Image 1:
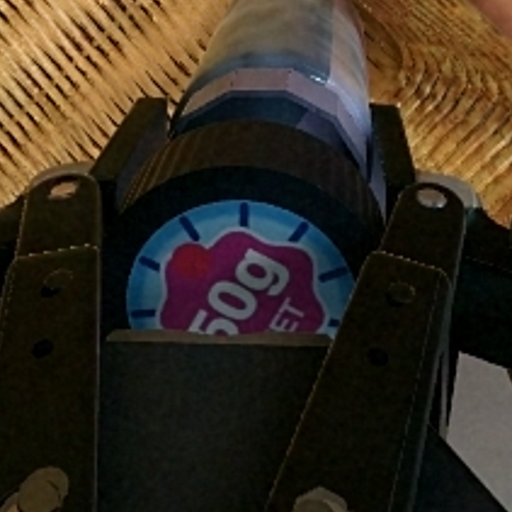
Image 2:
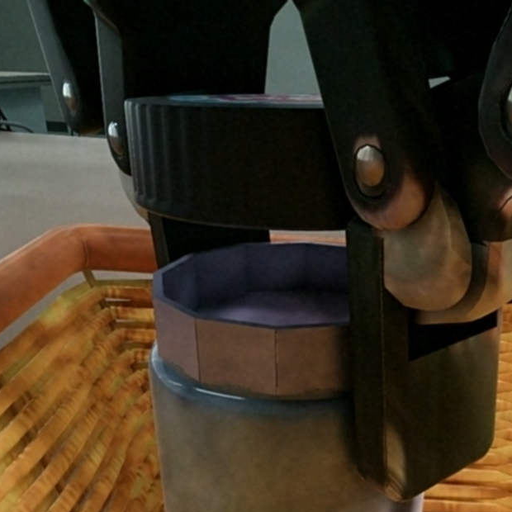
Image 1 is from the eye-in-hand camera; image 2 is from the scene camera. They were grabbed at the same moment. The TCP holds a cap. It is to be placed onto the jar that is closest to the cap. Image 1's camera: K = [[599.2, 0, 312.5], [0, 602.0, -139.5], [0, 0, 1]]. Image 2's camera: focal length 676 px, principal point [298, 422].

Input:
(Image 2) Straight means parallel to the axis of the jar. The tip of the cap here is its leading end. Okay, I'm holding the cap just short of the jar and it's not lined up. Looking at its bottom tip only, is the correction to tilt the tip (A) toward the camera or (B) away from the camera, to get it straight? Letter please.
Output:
B
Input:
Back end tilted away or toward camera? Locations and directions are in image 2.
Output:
away
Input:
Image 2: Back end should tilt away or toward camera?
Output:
toward
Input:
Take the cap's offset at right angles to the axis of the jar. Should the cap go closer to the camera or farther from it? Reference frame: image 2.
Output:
Closer
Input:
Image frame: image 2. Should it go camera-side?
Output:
Yes.
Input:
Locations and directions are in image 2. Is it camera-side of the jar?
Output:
No.
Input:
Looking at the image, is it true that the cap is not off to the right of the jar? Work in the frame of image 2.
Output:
No
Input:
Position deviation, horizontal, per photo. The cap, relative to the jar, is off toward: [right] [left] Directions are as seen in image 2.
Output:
Right
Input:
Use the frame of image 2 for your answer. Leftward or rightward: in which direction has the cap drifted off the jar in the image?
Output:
Rightward
